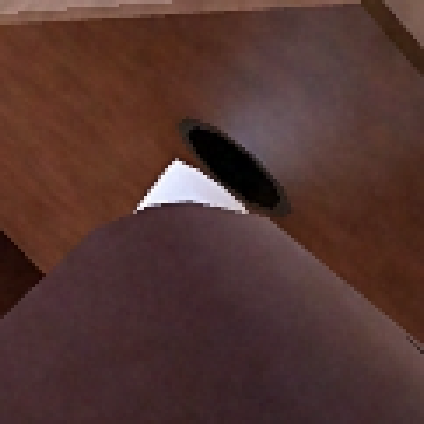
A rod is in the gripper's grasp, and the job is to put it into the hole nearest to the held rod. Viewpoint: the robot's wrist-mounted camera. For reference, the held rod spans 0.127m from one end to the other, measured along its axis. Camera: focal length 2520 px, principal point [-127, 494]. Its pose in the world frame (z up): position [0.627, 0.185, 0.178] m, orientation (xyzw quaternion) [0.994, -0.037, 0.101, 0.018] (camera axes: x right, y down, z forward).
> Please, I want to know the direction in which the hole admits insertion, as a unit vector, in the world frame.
[0.72, 0.69, 0.00]

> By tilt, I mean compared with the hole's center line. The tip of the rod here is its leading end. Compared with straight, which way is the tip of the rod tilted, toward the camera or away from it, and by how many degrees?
Toward the camera, 5°

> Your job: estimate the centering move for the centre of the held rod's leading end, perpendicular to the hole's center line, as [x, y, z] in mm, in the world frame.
[-0.3, 0.3, 2.4]
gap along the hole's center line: 1.0 mm
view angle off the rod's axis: 79°
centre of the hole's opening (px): [234, 168]

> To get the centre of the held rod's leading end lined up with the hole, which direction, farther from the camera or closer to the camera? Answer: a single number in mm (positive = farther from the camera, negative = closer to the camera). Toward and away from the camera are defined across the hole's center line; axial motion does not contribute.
-2.4

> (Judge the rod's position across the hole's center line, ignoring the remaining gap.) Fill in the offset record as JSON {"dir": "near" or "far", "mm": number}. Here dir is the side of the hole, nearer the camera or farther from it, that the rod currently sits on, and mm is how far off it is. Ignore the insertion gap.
{"dir": "far", "mm": 2.4}

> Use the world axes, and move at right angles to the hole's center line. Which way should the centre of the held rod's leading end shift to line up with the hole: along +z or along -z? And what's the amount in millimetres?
+z, 2.4 mm
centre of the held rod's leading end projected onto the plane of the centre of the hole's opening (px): [224, 178]
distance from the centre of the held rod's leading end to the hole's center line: 2.4 mm
